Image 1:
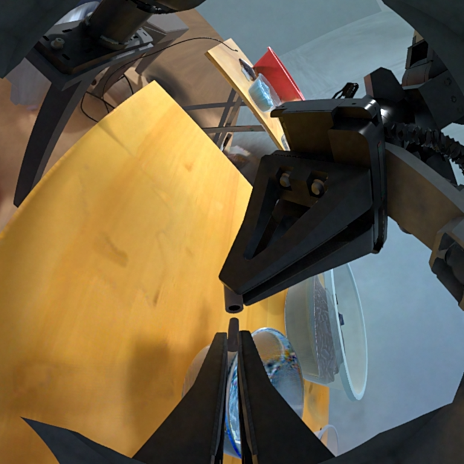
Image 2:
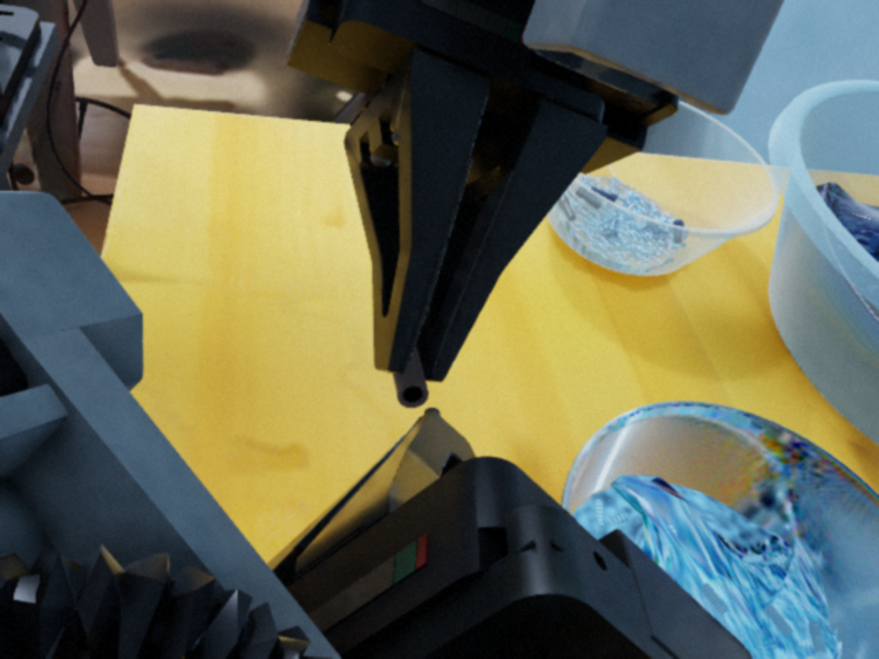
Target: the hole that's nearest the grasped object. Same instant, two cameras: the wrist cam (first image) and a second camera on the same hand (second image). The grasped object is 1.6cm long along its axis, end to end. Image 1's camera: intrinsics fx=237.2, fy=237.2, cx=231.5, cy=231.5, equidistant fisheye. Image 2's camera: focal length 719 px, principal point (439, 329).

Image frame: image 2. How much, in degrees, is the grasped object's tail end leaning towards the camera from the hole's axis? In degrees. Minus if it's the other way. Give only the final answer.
4
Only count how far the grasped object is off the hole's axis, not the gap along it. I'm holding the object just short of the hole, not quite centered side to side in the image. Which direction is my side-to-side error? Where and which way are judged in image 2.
Rightward.
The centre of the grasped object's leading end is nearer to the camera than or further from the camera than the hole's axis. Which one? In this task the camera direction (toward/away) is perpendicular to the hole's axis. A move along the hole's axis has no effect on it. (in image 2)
further
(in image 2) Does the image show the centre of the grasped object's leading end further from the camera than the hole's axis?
yes
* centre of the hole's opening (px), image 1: (234, 308)
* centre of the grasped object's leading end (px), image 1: (234, 320)
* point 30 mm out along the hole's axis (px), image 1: (239, 371)
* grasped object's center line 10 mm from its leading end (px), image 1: (233, 337)
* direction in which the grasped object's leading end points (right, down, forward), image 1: [0.06, -0.49, 0.87]
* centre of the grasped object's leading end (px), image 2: (432, 414)
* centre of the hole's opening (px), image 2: (413, 395)
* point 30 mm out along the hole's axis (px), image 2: (427, 475)
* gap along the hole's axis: 1.8 mm
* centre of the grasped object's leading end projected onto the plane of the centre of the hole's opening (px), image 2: (431, 409)
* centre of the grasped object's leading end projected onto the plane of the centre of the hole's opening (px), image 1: (234, 317)
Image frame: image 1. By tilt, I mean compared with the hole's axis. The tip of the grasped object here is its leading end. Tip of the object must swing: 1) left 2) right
1
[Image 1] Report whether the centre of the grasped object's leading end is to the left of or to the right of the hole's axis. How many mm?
0.5 mm left
